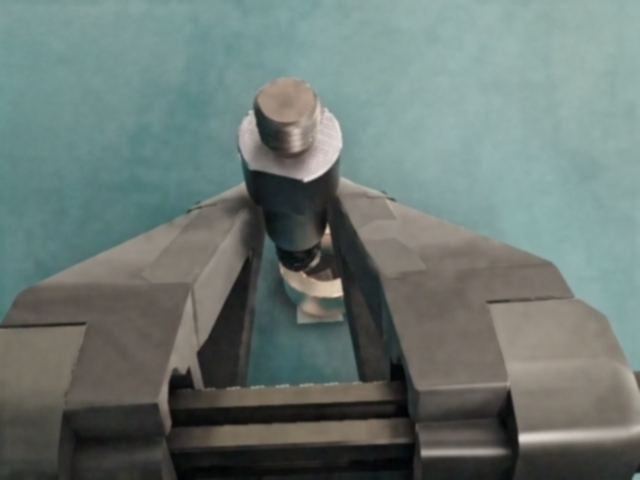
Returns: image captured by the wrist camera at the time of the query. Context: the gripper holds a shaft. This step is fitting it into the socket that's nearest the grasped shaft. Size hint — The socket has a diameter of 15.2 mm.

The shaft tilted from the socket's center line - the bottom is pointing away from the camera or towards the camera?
Away
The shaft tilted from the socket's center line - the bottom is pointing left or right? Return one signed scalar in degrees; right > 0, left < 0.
-2.6
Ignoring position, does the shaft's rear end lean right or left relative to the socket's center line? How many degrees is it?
2.6 deg right
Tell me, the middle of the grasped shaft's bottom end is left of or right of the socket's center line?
Left
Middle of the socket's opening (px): (325, 257)
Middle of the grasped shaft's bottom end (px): (299, 254)
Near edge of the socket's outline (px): (329, 281)
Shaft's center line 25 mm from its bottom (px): (295, 211)
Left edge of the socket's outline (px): (297, 261)
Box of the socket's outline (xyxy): [297, 233, 354, 281]
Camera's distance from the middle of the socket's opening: 17.9 cm
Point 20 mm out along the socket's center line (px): (320, 211)
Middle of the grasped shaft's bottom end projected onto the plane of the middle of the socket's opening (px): (300, 261)
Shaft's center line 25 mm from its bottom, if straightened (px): (288, 195)
